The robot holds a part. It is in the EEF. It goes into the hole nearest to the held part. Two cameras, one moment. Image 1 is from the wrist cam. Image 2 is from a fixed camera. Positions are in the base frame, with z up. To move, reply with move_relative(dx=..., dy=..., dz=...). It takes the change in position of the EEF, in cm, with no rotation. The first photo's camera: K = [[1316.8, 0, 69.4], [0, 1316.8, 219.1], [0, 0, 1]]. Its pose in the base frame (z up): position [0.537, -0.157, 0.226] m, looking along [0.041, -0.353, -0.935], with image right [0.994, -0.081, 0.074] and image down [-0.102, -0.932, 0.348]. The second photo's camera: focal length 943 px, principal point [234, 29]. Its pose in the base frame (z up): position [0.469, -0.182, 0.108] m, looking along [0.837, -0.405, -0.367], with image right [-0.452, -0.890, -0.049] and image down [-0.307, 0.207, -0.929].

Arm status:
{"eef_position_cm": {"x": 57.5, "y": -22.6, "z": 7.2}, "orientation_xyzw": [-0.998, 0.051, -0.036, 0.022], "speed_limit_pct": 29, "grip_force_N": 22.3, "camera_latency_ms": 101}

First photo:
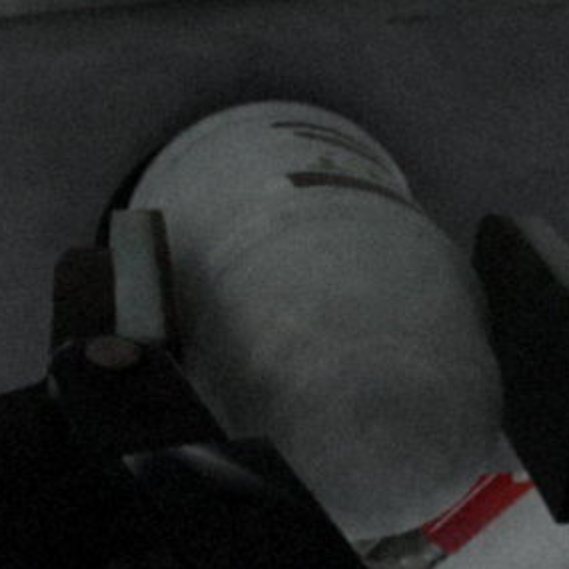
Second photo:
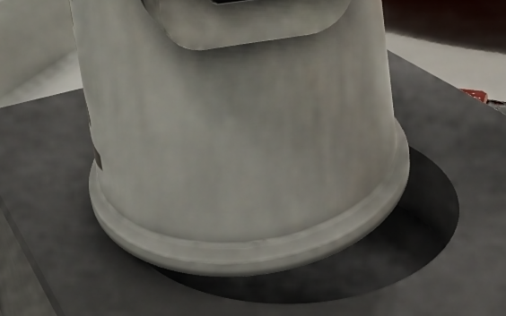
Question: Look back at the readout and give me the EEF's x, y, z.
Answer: {"x": 57.5, "y": -22.6, "z": 7.2}

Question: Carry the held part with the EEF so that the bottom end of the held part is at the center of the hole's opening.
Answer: move_relative(dx=-0.3, dy=-0.4, dz=-0.4)
